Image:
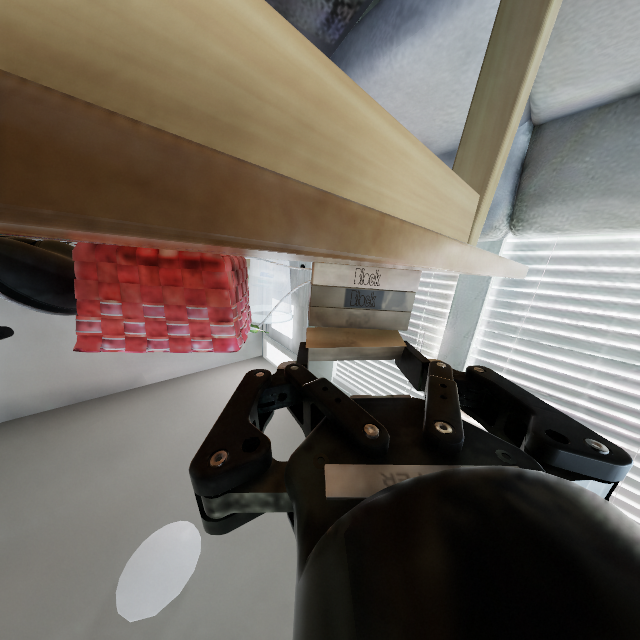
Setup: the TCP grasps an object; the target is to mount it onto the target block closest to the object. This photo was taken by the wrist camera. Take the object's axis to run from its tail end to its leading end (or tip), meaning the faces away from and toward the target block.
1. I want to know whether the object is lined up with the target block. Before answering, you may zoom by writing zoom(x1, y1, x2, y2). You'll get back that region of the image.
zoom(260, 230, 440, 410)
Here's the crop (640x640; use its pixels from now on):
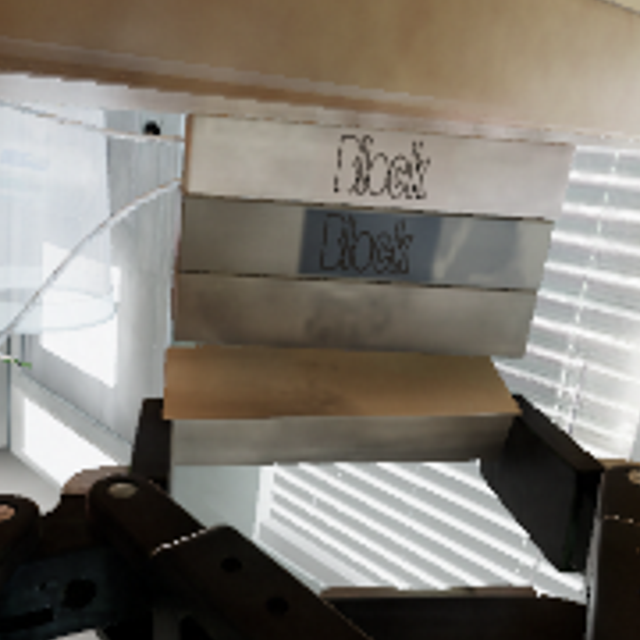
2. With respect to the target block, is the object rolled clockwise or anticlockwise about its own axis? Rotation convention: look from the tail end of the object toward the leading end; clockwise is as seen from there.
anticlockwise
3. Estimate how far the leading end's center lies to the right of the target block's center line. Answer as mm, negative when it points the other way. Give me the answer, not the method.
0
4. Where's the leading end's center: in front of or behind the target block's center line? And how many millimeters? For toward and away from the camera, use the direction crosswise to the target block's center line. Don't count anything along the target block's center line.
Unclear from this view: probably between 10 mm in front and 3 mm behind. I'd look again from closer, or from another side.
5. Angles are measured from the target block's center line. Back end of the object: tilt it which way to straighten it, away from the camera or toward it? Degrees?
Toward the camera, 21°
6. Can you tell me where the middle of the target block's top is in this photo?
(339, 333)
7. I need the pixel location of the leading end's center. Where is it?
(334, 377)
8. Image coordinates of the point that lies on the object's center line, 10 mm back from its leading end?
(329, 410)
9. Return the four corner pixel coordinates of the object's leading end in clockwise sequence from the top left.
(165, 345), (483, 341), (523, 413), (162, 419)
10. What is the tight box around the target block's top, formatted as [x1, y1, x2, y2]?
[168, 310, 527, 359]
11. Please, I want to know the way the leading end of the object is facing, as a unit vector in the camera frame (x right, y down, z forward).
[0.01, -0.81, -0.59]
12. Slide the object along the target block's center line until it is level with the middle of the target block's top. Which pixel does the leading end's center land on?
(339, 339)
